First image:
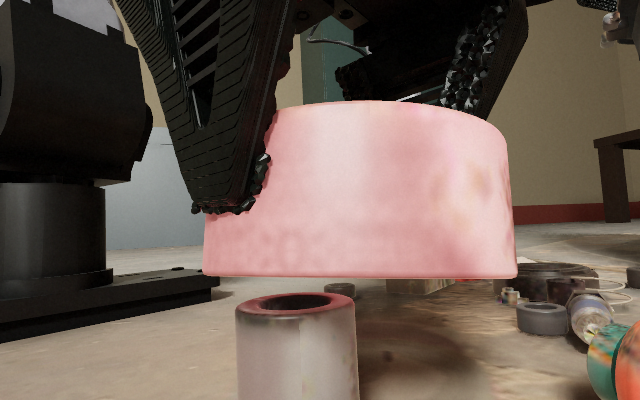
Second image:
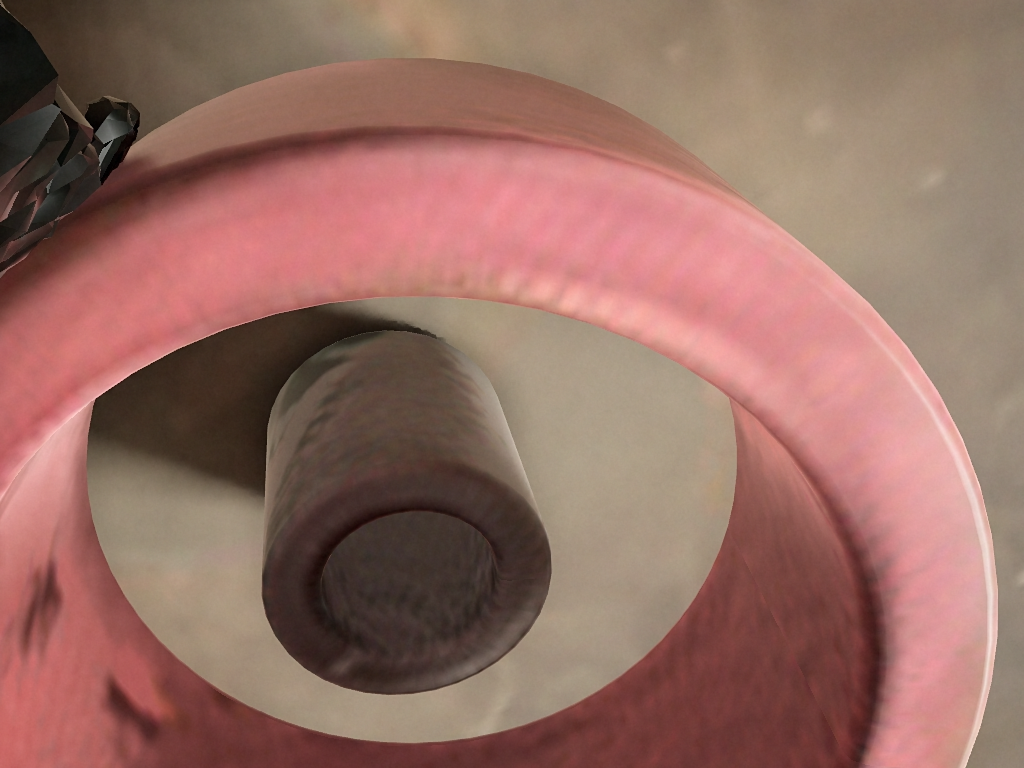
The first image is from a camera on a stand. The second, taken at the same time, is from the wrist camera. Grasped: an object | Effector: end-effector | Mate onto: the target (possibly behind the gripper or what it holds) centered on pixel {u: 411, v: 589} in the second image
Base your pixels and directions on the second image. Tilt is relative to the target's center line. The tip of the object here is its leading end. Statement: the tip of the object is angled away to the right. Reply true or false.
true
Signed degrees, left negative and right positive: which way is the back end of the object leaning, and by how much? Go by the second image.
-6°
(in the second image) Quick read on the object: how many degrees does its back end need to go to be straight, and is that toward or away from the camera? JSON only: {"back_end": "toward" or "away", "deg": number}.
{"back_end": "away", "deg": 5}
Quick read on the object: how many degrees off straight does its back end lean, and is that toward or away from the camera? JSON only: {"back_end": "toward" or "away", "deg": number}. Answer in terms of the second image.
{"back_end": "toward", "deg": 5}
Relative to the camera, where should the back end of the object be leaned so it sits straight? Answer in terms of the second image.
Away from the camera
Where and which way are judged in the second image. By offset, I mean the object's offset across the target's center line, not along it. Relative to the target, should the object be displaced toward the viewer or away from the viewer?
Away from the viewer
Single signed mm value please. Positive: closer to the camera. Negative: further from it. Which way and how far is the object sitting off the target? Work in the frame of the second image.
14
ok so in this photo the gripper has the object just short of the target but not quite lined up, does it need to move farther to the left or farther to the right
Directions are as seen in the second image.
farther to the left
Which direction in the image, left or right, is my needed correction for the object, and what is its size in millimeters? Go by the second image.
Left, 2 mm
